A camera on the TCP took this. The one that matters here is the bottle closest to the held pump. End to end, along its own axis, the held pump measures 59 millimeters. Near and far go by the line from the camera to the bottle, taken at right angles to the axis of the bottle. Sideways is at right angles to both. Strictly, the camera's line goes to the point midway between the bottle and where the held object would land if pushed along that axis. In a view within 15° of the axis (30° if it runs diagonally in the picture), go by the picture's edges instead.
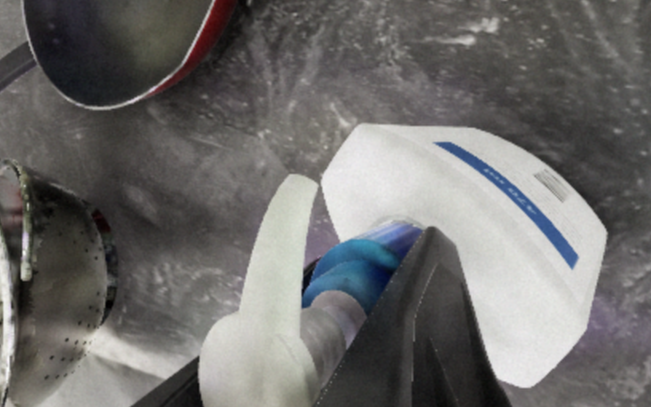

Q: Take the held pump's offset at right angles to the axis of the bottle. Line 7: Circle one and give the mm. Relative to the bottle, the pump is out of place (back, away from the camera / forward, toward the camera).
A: Forward, toward the camera, 2.3 mm
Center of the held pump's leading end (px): [402, 281]
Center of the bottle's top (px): [398, 262]
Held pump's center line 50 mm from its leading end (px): [280, 362]
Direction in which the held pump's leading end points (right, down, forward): [0.46, 0.06, 0.88]
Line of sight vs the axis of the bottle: 29 degrees
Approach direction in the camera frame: [0.47, 0.07, 0.88]
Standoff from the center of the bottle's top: 7.4 mm
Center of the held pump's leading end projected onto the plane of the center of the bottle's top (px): [413, 273]
